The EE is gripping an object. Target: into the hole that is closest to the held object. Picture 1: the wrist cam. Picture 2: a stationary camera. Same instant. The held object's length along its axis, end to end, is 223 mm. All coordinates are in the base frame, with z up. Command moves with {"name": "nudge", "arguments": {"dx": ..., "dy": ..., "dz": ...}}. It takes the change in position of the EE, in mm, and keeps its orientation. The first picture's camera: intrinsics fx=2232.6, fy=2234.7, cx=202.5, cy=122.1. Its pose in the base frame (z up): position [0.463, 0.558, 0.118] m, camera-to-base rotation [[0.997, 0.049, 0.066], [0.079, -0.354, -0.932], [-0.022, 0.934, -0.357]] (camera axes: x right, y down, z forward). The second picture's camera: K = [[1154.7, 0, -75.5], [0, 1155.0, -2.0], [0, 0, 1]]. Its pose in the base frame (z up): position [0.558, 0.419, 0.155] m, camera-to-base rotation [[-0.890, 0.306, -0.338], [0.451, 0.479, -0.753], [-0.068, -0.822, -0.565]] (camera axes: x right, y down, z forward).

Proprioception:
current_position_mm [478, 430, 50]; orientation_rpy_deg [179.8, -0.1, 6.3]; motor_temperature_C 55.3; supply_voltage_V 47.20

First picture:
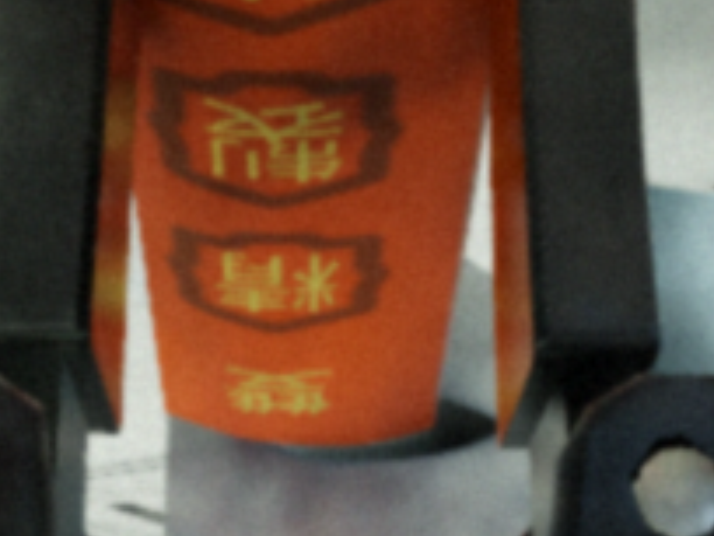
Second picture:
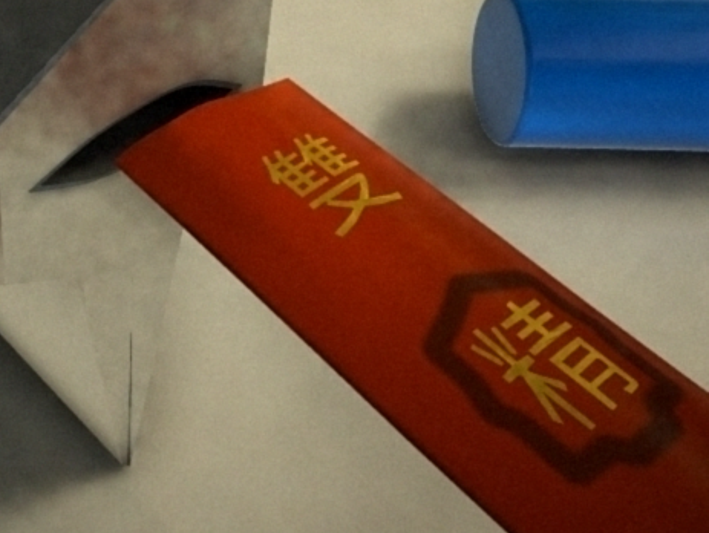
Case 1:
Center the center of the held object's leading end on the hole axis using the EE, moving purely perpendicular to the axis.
{"name": "nudge", "arguments": {"dx": 7, "dy": 1, "dz": -1}}
